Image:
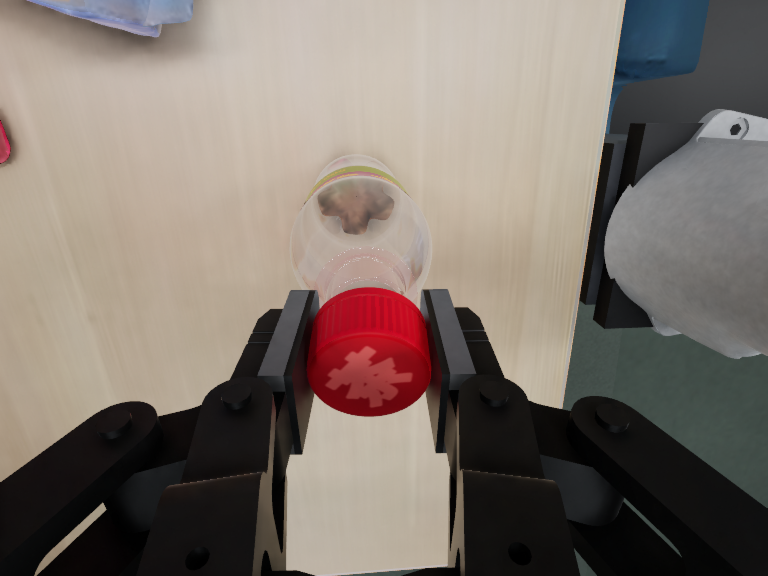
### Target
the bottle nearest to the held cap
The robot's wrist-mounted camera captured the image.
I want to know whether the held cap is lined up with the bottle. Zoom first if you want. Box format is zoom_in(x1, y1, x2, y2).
zoom_in(290, 220, 510, 440)
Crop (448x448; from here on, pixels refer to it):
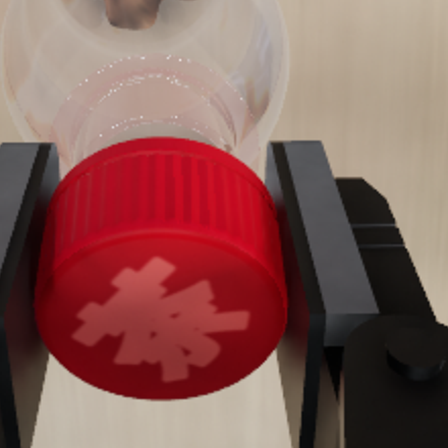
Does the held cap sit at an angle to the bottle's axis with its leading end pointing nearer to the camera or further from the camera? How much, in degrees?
14 deg nearer
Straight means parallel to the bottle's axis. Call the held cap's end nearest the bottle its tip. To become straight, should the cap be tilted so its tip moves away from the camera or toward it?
It should be tilted so its tip moves away from the camera.
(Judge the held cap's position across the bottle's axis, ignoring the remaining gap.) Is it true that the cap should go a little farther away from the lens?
Yes
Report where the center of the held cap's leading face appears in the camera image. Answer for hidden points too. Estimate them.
(162,229)
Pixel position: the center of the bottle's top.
(158,197)
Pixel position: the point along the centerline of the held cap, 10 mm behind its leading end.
(161,286)
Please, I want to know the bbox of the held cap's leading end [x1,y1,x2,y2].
[46, 135, 277, 310]
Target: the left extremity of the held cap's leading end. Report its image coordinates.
(47,234)
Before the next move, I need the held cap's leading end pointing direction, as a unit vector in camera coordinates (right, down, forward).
[-0.02, -0.58, 0.82]
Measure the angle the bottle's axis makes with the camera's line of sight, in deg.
25
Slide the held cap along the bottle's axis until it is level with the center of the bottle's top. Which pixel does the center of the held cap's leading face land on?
(159,192)
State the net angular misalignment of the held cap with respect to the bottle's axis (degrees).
14
